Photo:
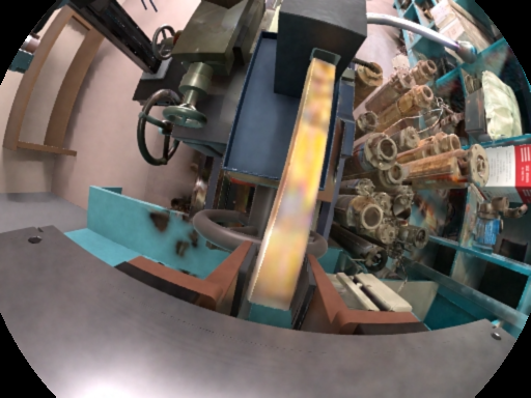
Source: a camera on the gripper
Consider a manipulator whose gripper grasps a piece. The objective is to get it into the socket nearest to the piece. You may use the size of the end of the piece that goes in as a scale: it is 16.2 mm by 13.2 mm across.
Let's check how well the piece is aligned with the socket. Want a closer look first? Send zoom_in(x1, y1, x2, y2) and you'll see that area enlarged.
zoom_in(240, 10, 390, 160)
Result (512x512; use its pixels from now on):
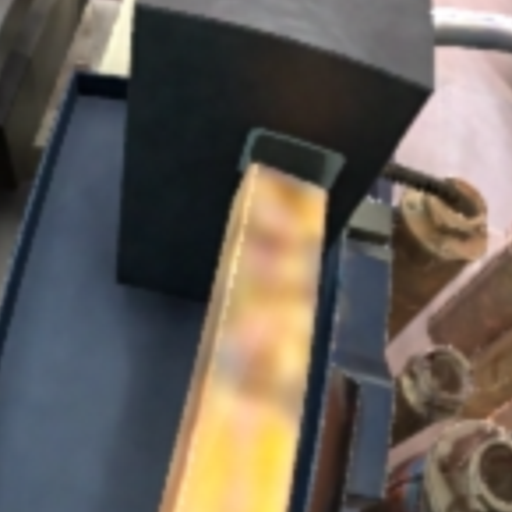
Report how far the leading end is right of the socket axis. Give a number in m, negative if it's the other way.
-0.0010
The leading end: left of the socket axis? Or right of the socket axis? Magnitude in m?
left, 0.0010 m
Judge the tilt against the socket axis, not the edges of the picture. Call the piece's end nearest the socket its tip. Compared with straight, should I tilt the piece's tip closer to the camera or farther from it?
Closer to the camera.
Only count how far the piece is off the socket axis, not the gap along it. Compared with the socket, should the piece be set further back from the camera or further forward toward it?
Further back
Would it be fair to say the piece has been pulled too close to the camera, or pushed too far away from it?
pulled
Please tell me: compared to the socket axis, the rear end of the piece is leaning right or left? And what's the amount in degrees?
0°
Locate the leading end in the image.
(280, 192)
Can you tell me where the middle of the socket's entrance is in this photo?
(290, 163)
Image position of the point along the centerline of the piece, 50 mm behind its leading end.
(241, 401)
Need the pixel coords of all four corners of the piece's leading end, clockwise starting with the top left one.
(253, 156), (329, 186), (304, 226), (232, 199)
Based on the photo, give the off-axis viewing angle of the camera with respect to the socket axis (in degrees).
49°
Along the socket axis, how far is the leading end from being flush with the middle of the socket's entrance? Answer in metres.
0.0119 m
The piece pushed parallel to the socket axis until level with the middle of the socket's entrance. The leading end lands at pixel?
(287, 150)
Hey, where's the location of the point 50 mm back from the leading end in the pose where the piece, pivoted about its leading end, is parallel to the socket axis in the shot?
(236, 418)
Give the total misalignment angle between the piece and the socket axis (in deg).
8°
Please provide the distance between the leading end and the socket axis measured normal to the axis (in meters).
0.0042 m
